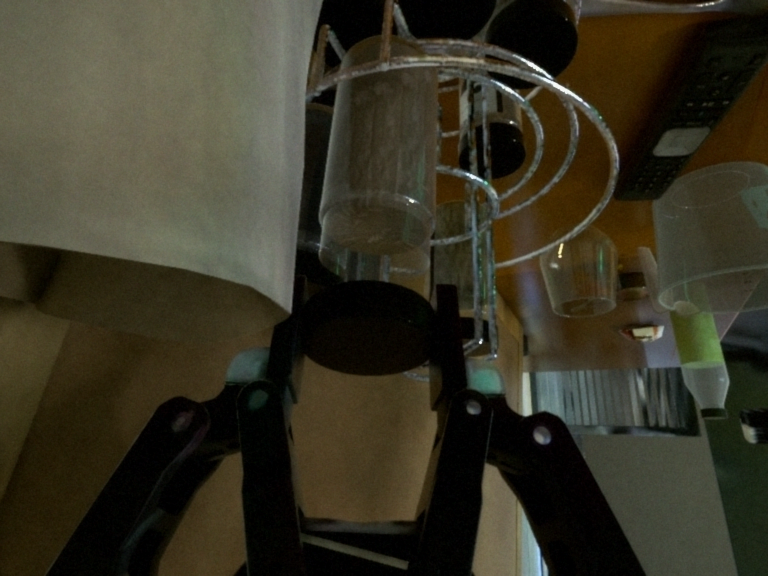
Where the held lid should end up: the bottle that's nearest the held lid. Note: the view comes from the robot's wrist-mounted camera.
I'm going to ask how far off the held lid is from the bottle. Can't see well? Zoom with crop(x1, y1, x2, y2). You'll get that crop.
crop(270, 170, 480, 380)
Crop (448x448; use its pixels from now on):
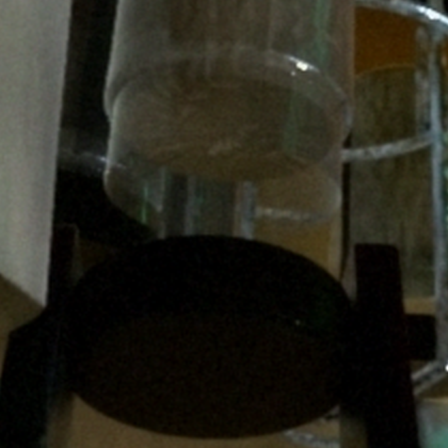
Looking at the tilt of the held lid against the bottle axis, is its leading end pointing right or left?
Left
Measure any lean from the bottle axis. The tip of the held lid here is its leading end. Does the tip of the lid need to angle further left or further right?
Further right
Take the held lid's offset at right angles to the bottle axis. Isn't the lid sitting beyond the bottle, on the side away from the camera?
Yes
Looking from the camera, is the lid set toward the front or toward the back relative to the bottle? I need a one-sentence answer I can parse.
It is set toward the back.
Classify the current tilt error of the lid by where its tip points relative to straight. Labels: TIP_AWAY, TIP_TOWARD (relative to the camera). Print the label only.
TIP_AWAY
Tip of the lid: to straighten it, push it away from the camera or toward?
Toward
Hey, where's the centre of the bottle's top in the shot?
(227, 134)
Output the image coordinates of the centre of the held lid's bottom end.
(211, 315)
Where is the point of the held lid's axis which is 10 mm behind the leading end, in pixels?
(209, 370)
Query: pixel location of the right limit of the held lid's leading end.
(349, 321)
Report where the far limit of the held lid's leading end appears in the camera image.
(207, 378)
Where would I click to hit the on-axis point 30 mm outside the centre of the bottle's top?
(215, 299)
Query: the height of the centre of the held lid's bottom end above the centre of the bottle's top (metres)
0.0317
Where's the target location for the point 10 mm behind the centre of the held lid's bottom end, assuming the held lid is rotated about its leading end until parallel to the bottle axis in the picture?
(207, 375)
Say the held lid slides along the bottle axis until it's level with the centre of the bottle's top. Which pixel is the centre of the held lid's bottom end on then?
(224, 143)
